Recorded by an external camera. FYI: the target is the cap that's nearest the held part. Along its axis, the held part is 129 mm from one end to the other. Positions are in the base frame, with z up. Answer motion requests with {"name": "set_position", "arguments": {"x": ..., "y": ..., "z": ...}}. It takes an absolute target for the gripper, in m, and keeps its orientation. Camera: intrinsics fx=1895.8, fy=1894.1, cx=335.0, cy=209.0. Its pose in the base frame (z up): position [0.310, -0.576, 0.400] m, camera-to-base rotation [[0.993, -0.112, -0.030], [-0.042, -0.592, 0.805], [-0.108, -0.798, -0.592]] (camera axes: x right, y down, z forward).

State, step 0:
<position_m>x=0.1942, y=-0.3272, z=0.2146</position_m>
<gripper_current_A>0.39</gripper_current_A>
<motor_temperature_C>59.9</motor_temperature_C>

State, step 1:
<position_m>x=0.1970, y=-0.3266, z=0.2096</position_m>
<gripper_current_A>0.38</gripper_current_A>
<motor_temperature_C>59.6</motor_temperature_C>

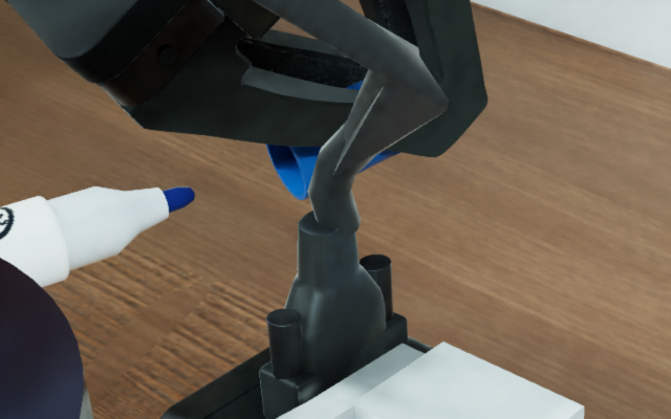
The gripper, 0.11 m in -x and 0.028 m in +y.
{"name": "set_position", "arguments": {"x": 0.0870, "y": -0.2986, "z": 0.2096}}
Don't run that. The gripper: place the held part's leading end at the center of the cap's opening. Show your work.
Now at x=0.1970, y=-0.3266, z=0.2096
Move by x=0.0167, y=0.0045, z=0.0013
x: 0.1970 + 0.0167 = 0.2137
y: -0.3266 + 0.0045 = -0.3221
z: 0.2096 + 0.0013 = 0.2109
Answer: {"name": "set_position", "arguments": {"x": 0.2137, "y": -0.3221, "z": 0.2109}}
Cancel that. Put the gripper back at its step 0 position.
{"name": "set_position", "arguments": {"x": 0.1942, "y": -0.3272, "z": 0.2146}}
